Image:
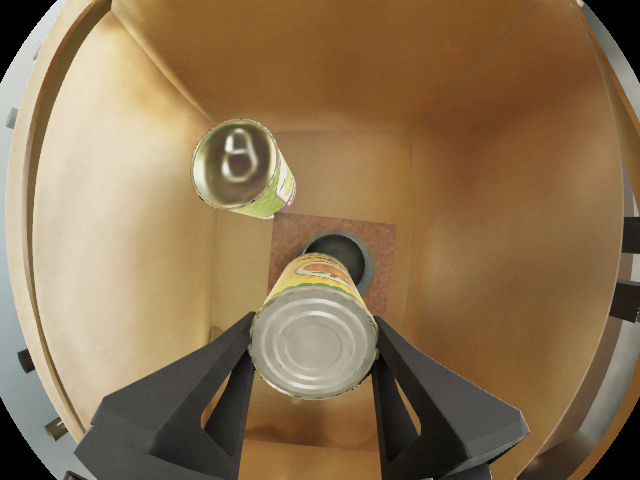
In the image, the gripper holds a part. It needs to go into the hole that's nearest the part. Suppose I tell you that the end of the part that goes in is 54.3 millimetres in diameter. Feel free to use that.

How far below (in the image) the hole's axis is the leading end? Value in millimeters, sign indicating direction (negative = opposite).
12
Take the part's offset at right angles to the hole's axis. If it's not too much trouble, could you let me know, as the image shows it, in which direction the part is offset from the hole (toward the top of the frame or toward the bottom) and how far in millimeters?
Toward the bottom of the frame, 12 mm
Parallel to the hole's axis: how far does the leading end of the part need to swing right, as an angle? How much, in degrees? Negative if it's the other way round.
1
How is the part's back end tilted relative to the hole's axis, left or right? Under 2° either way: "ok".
ok
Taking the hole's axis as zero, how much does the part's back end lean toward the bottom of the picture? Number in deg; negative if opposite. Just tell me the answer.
4
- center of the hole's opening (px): (335, 270)
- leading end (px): (315, 288)
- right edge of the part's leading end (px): (352, 288)
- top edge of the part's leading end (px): (315, 252)
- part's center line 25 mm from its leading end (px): (315, 299)
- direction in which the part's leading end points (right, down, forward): [-0.01, -0.10, 1.00]
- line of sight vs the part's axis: 17°
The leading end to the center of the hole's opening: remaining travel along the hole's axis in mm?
Unclear from nearly end-on: about 1 to 21 mm. A look from the side would settle it.
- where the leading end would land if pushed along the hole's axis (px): (315, 286)
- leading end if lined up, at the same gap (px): (335, 272)
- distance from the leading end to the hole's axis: 19 mm
